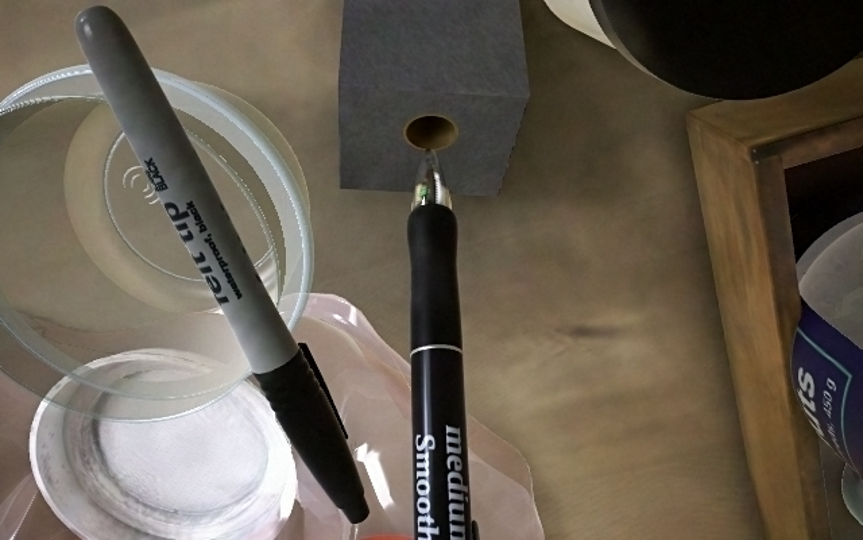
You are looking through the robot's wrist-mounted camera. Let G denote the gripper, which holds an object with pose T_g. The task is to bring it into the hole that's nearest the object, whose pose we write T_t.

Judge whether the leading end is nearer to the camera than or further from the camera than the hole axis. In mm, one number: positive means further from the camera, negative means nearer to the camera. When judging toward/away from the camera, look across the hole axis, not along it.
-3
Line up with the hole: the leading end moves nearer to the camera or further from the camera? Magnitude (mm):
further, 3 mm
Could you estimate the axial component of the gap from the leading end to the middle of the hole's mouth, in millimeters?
8 mm
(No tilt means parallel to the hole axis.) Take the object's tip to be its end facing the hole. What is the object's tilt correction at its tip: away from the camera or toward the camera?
The tip needs 3.3° away from the camera.
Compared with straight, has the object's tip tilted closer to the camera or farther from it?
Closer to the camera.
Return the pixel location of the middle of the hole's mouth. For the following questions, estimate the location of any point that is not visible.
x=430, y=133
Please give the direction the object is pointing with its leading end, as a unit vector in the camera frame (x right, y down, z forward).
[-0.03, -0.89, 0.45]
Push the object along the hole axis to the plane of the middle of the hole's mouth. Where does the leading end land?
x=429, y=125
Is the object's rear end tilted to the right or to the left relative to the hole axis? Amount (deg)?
right, 0.7°
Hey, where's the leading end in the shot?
x=429, y=151
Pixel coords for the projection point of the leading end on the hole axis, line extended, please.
x=431, y=158
